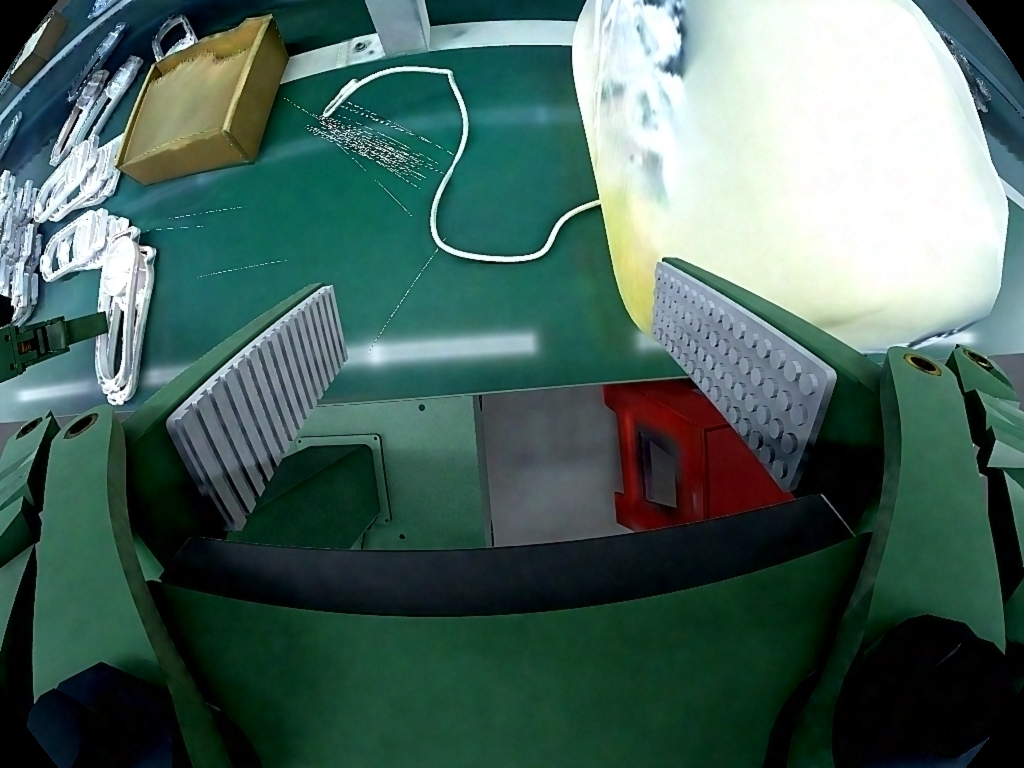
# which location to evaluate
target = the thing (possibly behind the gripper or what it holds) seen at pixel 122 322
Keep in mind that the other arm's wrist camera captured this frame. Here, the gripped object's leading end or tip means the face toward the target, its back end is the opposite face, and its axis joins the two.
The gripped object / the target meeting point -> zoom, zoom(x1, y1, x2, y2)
zoom(0, 190, 280, 470)
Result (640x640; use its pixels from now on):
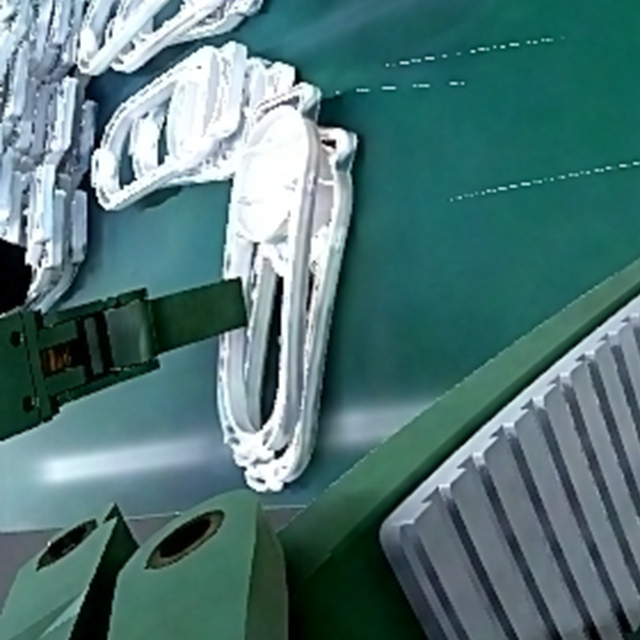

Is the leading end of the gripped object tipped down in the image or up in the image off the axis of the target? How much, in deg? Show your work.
Leading end at [276, 278]
10 mm back along its center line: [261, 275]
If it were straight, that would be at [261, 276]
The difference has a component of 1.4 px up in the image
At about 2.21 px/mm, that's 1.4 / 2.21 = 0.6 mm
Its back end leans asin(0.6 / 10) = 3° that way, so its leading end points down in the image
Answer: Down, 3°

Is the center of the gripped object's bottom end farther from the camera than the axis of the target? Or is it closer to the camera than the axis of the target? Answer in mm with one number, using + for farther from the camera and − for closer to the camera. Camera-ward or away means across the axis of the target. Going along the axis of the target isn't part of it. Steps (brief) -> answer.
Leading end at [276, 278], target at [280, 302]
Gap along the axis ≈ 5.4 mm
Pushed straight on, it lands at [284, 279]
Its miss has a component of 0.9 px closer to the camera
Scale that way ≈ 1.09 px/mm
Offset = 0.9 / 1.09 = 0.8 mm
Answer: -0.8
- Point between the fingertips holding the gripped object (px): [228, 305]
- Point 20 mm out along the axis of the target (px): [250, 300]
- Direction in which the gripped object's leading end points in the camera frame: [-0.02, 0.01, 1.00]
